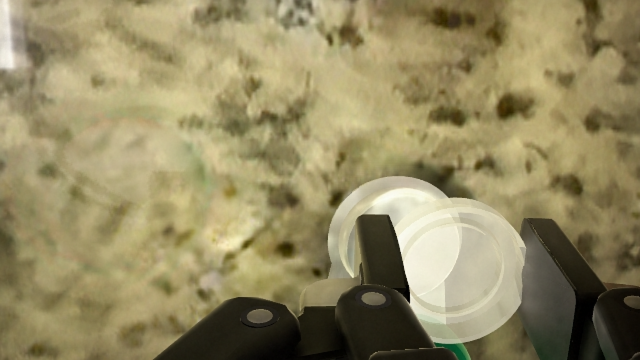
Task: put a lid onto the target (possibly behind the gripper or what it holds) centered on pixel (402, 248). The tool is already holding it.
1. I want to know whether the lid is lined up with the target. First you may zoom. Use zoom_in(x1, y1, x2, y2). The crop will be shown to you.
zoom_in(280, 20, 620, 360)
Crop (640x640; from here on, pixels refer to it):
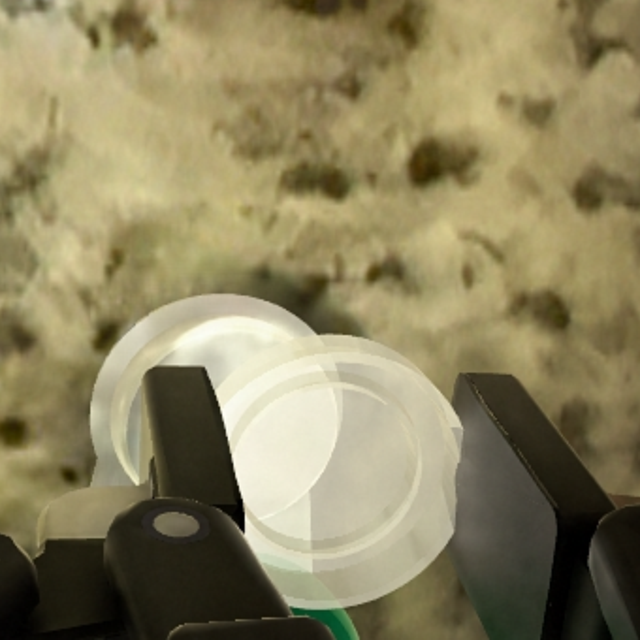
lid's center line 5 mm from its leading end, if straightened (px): (332, 470)
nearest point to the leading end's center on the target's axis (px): (242, 443)
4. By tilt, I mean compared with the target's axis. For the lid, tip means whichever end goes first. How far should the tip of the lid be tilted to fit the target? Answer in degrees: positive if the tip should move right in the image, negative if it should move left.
-5.4°
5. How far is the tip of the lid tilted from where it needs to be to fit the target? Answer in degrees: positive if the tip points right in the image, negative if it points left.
+5.4°
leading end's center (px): (319, 457)
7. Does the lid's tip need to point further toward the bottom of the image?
Yes
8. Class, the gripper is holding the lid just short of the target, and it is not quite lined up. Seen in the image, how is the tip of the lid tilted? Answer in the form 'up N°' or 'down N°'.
up 8.8°
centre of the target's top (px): (231, 429)
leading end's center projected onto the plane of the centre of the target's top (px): (305, 443)
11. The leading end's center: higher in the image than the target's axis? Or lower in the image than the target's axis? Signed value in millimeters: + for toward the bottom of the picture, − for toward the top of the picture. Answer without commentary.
2.1
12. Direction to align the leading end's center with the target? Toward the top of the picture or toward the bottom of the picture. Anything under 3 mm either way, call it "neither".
neither
